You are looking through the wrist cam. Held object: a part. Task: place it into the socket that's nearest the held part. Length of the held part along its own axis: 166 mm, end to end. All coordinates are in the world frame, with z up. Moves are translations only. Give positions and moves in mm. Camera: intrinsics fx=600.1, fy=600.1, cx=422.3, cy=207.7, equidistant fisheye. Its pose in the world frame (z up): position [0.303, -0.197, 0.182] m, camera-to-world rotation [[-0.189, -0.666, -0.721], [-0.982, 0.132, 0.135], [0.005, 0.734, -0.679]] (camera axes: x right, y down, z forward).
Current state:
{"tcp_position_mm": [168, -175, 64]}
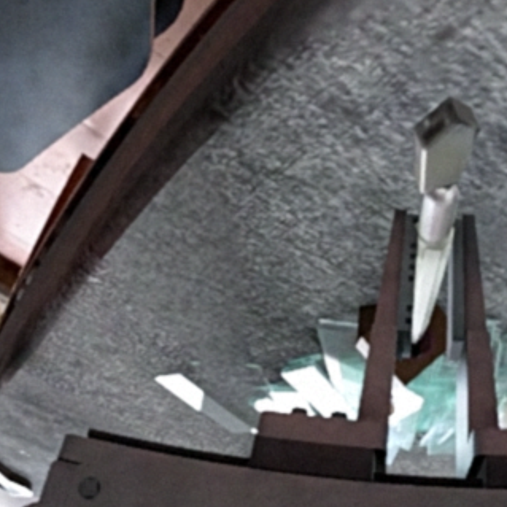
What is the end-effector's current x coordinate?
168 mm

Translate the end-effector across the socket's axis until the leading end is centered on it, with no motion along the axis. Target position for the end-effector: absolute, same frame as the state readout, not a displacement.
[167, -176, 66]
